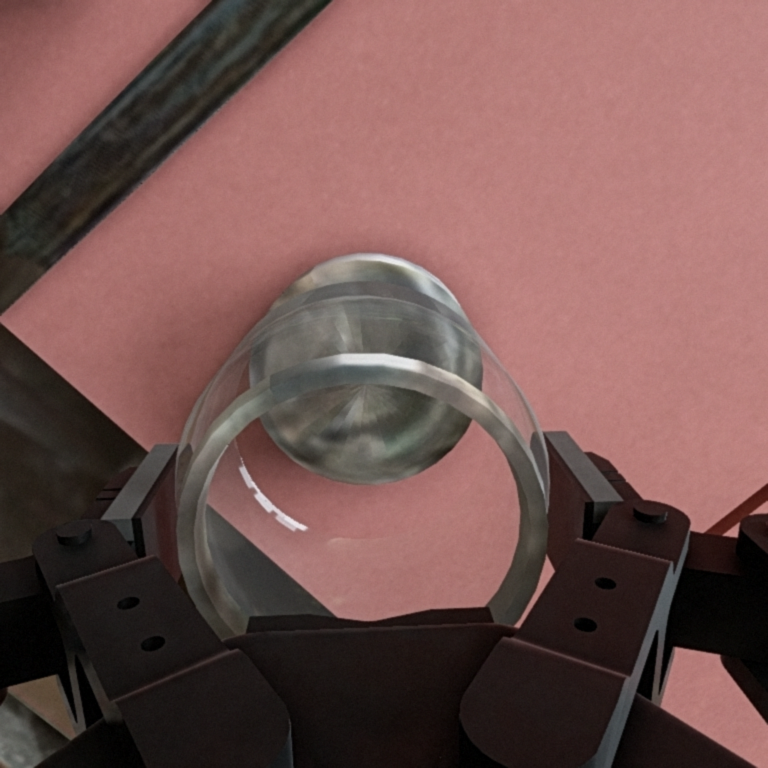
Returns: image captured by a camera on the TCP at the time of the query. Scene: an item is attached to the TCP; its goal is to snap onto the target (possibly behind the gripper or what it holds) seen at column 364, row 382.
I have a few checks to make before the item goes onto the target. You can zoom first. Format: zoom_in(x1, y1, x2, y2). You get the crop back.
zoom_in(180, 290, 560, 670)
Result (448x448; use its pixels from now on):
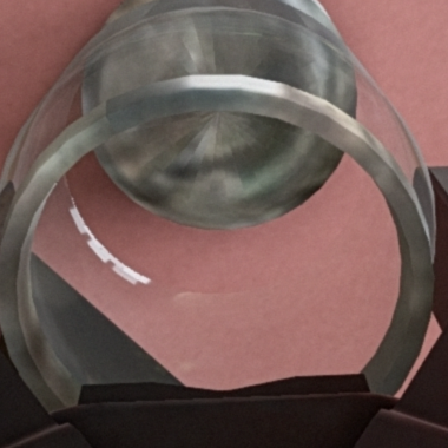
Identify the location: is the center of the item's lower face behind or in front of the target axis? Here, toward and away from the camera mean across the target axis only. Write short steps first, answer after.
Leading end at [216, 157], target at [218, 109]
Gap along the axis ≈ 21.0 mm
Pushed straight on, it lands at [218, 128]
Its miss has a component of 19.1 px away from the viewer
Scale that way ≈ 3.86 px/mm
Offset = 19.1 / 3.86 = 4.9 mm
=> behind
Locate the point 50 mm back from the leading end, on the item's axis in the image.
[216, 260]
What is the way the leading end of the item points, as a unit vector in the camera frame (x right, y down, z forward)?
[-0.03, -0.28, 0.96]
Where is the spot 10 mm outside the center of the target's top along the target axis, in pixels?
[216, 121]
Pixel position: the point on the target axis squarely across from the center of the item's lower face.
[215, 136]
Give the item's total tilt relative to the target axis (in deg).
2°
